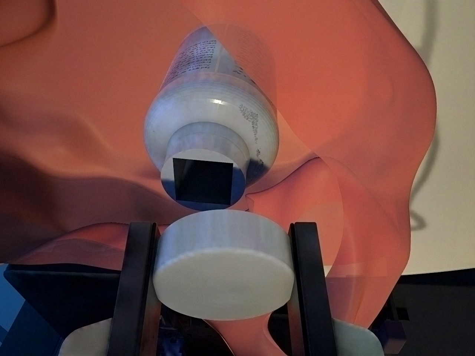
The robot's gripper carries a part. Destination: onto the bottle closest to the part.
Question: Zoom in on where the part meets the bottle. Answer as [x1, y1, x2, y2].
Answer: [130, 126, 360, 356]
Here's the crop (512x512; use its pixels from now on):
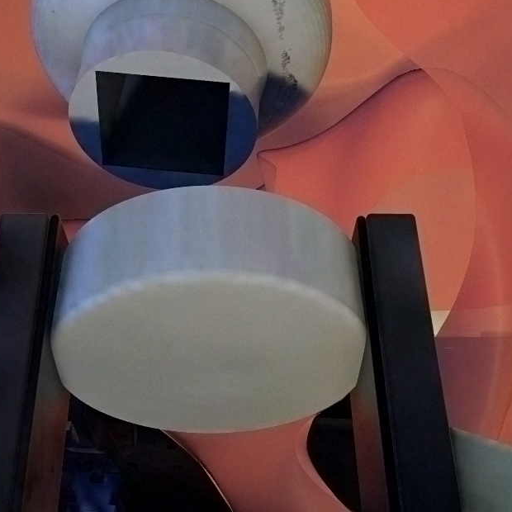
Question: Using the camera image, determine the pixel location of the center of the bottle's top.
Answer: (162, 126)
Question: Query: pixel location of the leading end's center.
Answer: (211, 281)
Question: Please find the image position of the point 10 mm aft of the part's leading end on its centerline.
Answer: (210, 349)
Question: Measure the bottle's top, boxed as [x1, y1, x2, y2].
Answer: [68, 51, 256, 190]
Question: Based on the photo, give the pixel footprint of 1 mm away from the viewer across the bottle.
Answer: 4.4
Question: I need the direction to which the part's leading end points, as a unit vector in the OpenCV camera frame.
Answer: [-0.01, -0.71, 0.71]
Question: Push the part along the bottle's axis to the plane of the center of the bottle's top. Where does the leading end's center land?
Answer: (230, 121)
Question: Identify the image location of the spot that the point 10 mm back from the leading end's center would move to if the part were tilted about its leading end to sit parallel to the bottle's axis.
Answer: (203, 347)
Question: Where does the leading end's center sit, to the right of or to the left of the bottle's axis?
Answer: right
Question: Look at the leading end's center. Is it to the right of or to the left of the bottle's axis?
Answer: right
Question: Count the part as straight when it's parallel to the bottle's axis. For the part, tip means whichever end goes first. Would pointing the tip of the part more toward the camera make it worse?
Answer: Yes
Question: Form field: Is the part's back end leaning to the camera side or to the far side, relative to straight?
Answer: The back end leans 2° to the far side.
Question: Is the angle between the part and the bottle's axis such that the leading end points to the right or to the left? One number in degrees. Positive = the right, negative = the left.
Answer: -5
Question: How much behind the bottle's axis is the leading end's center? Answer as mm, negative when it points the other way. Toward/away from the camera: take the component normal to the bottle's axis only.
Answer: -3.5
